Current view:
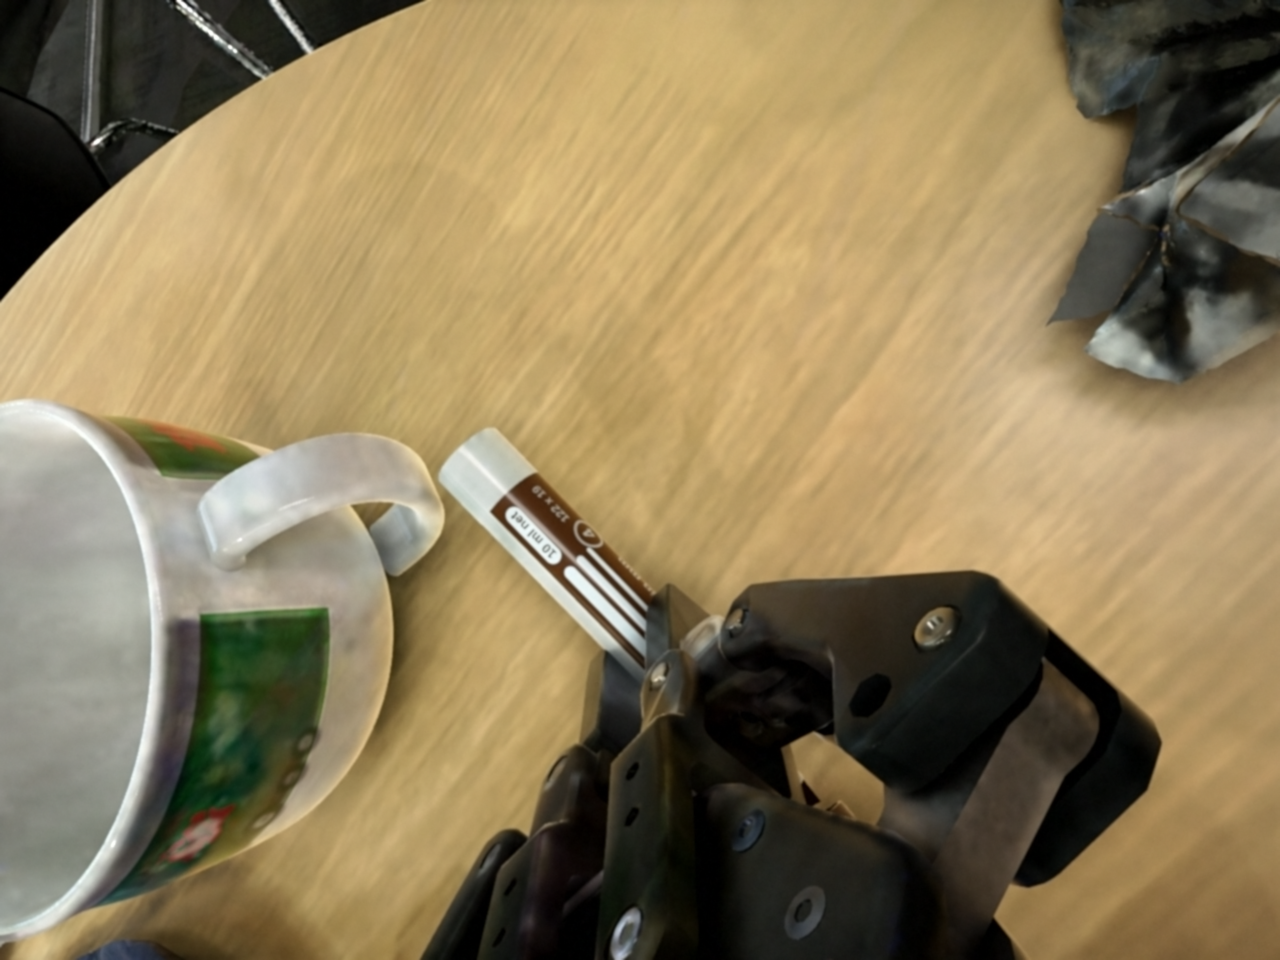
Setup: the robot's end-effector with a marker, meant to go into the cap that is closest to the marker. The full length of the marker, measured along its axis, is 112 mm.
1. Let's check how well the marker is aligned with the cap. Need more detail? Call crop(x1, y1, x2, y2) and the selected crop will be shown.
crop(760, 780, 880, 900)
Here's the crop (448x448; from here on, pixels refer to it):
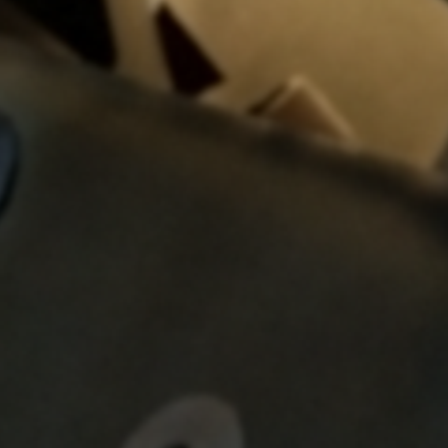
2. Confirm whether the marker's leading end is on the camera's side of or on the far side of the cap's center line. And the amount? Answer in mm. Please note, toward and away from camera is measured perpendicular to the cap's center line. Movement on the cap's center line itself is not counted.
Unclear from this view: somewhere between 7.0 mm to the camera's side and 7.0 mm to the far side. A closer look or another angle would help.
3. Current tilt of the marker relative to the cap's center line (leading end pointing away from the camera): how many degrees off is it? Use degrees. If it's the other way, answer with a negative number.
13
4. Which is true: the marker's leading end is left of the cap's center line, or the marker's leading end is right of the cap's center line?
right
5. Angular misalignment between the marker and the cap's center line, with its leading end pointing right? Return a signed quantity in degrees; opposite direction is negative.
9
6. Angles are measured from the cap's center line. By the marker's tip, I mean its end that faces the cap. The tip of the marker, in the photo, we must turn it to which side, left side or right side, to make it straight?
left
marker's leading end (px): (208, 105)
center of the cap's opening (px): (198, 154)
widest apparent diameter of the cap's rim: 238 px
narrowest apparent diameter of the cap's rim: 16 px
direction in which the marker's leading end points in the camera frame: [0.70, 0.70, -0.12]
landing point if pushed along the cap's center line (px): (227, 132)
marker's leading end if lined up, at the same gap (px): (179, 127)
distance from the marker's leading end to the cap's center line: 2.1 mm
